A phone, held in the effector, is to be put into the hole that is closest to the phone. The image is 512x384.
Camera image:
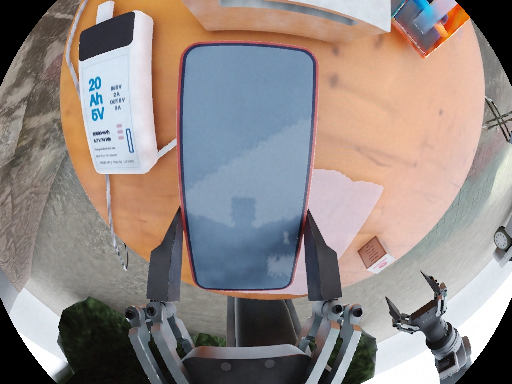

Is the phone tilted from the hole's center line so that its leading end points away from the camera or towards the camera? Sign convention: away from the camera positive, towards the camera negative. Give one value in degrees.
14
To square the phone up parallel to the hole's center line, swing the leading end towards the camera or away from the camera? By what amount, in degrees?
14° towards
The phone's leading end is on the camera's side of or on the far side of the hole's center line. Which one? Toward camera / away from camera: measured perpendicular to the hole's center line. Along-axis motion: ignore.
far side
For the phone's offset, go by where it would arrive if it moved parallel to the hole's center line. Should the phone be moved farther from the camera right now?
No
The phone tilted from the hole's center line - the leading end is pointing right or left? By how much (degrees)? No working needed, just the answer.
1° left
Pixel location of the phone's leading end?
[250, 43]
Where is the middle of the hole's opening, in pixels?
[292, 7]
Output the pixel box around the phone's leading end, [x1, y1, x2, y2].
[190, 41, 310, 52]
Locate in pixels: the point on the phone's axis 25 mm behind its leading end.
[248, 82]
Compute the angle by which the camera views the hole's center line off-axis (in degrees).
67
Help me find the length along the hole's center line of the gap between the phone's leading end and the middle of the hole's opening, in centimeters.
2.38
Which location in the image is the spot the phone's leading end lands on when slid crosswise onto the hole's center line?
[289, 44]
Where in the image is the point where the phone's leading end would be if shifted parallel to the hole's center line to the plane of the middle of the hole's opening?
[253, 7]
